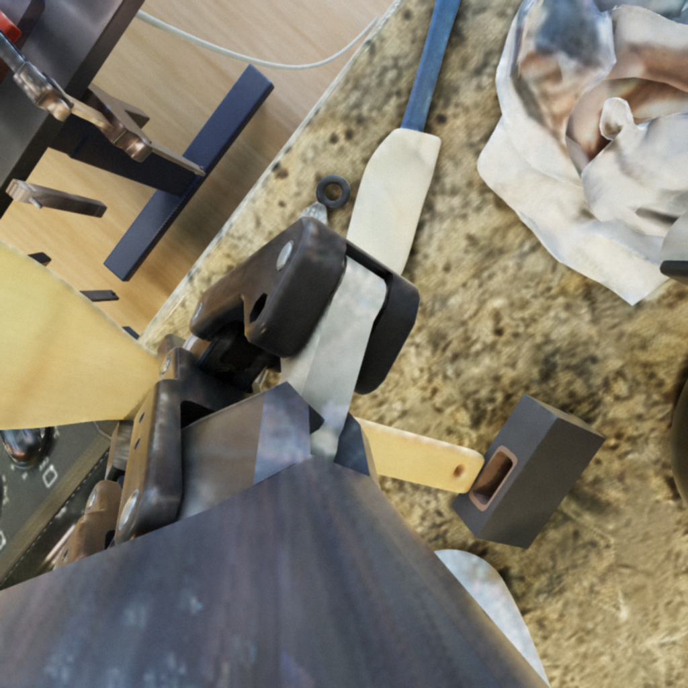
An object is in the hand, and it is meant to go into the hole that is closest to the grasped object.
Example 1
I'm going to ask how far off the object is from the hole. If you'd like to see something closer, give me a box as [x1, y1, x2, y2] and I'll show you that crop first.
[320, 340, 560, 580]
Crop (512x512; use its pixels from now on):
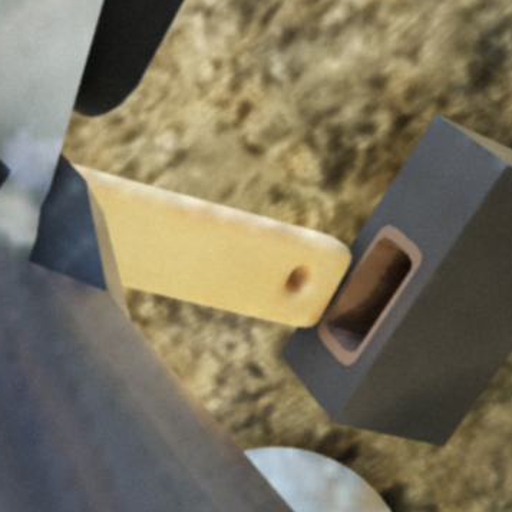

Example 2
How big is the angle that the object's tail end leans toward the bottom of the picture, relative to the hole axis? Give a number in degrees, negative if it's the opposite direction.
+1

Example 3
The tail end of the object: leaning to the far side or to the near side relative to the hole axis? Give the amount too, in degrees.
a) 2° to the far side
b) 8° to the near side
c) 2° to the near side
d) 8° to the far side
b

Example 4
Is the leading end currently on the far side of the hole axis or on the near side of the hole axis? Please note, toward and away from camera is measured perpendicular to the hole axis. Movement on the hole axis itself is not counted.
Far side

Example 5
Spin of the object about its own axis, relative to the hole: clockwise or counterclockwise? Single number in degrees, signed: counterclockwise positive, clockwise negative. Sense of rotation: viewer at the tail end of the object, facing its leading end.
+6

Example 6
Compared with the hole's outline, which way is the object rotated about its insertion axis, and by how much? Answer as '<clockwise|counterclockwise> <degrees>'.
counterclockwise 6

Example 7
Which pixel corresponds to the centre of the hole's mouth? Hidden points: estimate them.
(367, 294)

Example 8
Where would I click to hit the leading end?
(327, 284)

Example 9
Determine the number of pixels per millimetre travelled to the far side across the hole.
3.0

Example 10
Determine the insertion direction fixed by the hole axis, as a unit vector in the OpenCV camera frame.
[0.81, 0.34, 0.47]

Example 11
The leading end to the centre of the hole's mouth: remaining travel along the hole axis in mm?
2.1 mm

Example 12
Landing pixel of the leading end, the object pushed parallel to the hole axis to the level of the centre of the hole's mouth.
(332, 285)

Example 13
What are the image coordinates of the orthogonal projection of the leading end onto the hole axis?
(362, 293)

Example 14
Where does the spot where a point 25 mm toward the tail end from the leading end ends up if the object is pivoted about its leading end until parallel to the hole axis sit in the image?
(264, 265)
